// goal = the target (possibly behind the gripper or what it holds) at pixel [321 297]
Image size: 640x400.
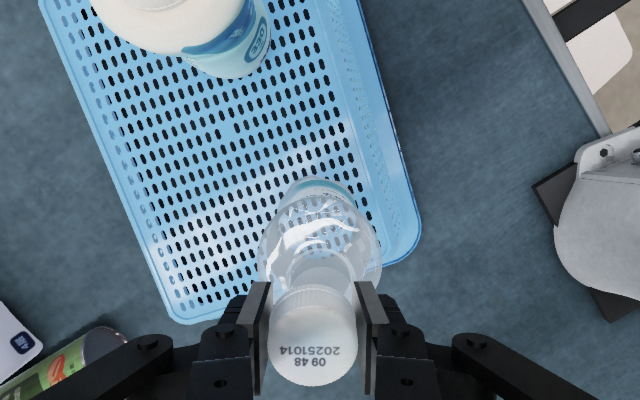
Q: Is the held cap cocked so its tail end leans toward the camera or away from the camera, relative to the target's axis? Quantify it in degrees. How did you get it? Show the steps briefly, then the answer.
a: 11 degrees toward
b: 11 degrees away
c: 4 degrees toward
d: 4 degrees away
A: If it were straight, the held cap would be seen about 27° from end-on
It's seen about 31° from end-on
Its tail end leans 31 - 27 = 4° away from the camera, so its leading end points toward the camera
Answer: d

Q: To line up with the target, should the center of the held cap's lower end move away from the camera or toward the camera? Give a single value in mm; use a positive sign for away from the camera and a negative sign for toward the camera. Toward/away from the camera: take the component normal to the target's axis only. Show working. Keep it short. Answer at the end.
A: Leading end at [312, 323], target at [321, 297]
Gap along the axis ≈ 14.6 mm
Pushed straight on, it lands at [312, 306]
Its miss has a component of 8.0 px away from the camera
Scale that way ≈ 2.46 px/mm
Offset = 8.0 / 2.46 = 3.3 mm
Answer: -3.3

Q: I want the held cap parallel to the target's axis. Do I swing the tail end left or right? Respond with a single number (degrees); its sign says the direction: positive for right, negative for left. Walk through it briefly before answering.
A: Leading end at [312, 323]
10 mm back along its center line: [312, 340]
If it were straight, that would be at [312, 338]
The difference has a component of 0.1 px left
At about 3.07 px/mm, that's 0.1 / 3.07 = 0.0 mm
Its tail end leans asin(0.0 / 10) = 0° that way
Answer: 0

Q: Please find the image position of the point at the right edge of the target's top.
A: [354, 297]

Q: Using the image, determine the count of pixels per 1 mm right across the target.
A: 2.6

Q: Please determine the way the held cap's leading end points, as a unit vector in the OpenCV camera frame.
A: [-0.01, -0.24, 0.97]
